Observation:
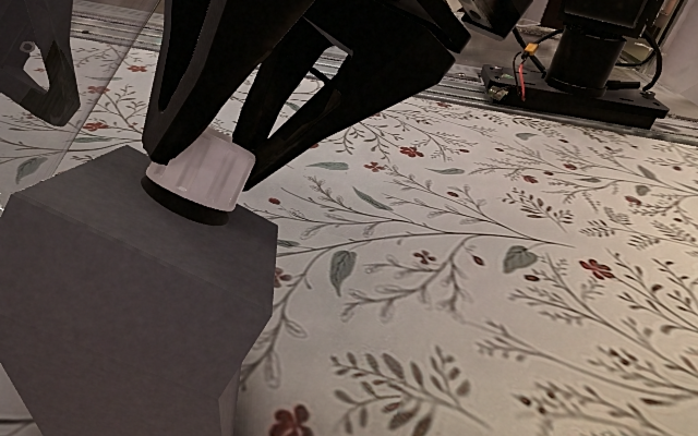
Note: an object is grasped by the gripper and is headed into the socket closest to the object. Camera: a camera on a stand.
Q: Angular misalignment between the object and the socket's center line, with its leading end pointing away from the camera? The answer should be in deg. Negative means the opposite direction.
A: -9
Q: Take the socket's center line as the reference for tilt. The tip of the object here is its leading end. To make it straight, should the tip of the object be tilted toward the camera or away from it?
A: The tip should be tilted 9° away from the camera.
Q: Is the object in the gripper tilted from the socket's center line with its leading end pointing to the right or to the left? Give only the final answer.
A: Right
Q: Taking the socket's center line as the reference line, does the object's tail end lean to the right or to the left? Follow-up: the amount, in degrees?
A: 4 degrees left
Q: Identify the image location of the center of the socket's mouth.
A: x=187, y=199
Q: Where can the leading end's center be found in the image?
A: x=191, y=191
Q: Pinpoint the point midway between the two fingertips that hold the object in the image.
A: x=198, y=166
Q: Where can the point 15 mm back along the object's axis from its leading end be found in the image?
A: x=211, y=148
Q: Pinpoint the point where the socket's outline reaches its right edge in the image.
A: x=228, y=220
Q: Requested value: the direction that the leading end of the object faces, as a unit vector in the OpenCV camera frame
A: [-0.45, 0.89, 0.08]
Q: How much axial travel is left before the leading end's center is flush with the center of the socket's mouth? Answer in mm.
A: 3.2 mm
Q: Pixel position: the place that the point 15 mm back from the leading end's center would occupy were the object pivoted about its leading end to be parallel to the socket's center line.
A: x=213, y=150
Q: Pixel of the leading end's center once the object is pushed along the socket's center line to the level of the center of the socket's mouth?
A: x=186, y=199
